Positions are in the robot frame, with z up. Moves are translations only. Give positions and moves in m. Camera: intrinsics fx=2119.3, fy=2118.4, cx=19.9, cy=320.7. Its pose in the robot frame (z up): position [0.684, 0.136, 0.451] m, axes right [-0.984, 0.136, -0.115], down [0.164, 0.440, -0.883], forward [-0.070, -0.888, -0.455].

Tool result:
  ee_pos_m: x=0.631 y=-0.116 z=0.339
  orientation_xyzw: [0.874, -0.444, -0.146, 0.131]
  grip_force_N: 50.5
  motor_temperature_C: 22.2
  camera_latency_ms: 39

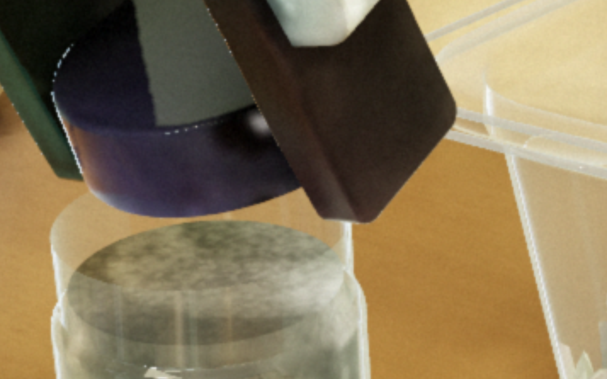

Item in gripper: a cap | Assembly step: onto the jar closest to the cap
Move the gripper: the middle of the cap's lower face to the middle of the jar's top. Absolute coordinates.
x=0.639 y=-0.110 z=0.320
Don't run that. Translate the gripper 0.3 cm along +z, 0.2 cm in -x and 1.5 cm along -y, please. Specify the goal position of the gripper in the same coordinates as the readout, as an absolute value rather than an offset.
x=0.629 y=-0.131 z=0.342
